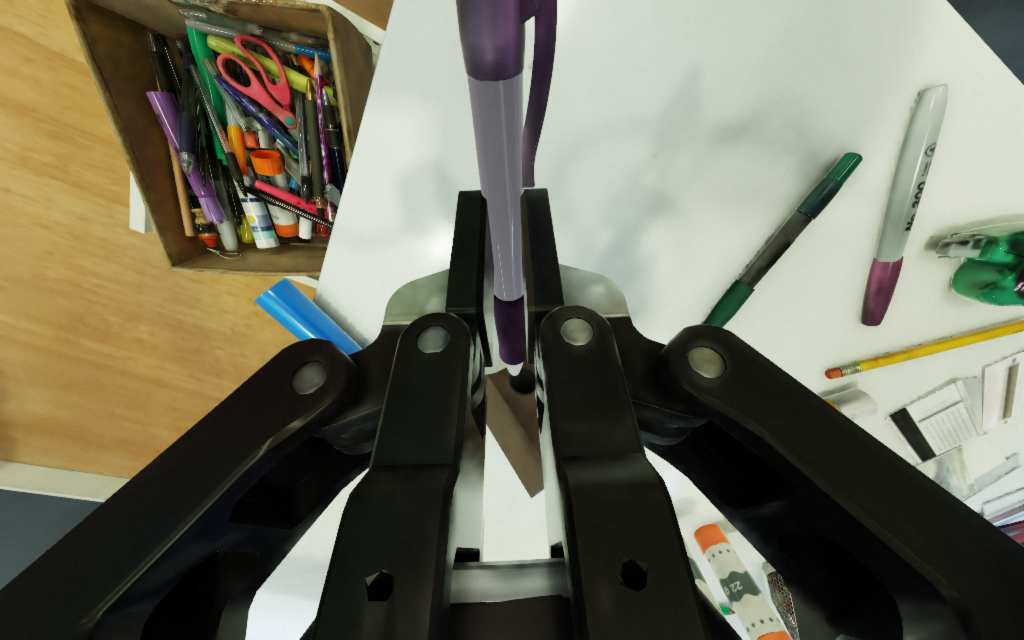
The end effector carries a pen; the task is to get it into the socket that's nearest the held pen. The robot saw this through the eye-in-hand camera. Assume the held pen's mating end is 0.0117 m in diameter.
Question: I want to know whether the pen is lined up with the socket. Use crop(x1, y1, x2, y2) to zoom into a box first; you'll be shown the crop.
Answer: crop(460, 300, 570, 410)
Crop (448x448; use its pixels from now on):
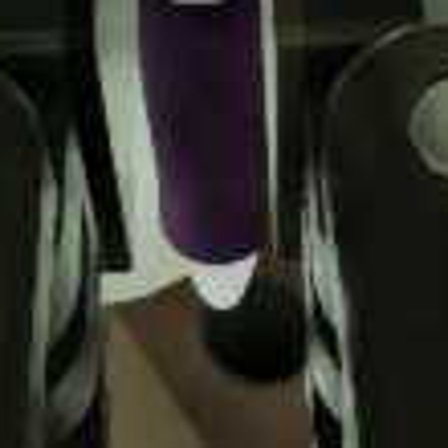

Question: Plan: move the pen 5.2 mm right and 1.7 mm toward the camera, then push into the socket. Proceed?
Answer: No. Swing the pen's tail end 9° right and 4° away from the camera, pivoting on its leading end. Then make that move, and slide it straight in.

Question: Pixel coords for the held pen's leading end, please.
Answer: [222, 292]

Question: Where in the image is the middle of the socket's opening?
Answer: [261, 331]

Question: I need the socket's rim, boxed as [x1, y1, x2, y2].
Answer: [205, 282, 316, 382]

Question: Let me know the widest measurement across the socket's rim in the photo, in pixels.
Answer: 113

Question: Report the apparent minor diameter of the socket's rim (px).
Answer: 98

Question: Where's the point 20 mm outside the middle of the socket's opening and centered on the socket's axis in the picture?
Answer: [291, 232]

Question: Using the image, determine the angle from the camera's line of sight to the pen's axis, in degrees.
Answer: 29

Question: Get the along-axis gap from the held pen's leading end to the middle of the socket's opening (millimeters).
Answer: 2.8

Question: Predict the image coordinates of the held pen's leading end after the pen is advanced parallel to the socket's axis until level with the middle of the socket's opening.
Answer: [219, 305]

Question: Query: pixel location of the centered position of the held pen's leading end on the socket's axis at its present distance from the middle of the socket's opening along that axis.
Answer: [264, 319]

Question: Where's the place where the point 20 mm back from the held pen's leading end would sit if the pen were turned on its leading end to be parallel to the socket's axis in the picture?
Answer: [248, 188]

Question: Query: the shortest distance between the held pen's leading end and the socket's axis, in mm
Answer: 5.5
